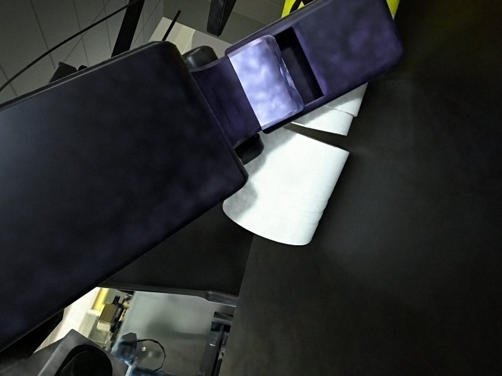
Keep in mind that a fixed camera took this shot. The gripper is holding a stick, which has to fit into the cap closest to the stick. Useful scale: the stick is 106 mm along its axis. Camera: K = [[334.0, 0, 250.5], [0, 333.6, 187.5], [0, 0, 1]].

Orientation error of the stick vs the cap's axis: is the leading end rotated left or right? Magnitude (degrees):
Right, 6 degrees

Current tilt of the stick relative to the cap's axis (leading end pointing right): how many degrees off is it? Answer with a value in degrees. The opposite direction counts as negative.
+6

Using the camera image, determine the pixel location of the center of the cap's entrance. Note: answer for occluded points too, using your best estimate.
(301, 134)

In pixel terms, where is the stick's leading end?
(305, 127)

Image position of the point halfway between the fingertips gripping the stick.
(356, 34)

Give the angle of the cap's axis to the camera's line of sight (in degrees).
89 degrees

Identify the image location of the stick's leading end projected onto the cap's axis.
(304, 126)

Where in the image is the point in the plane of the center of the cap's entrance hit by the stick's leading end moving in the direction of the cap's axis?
(302, 134)
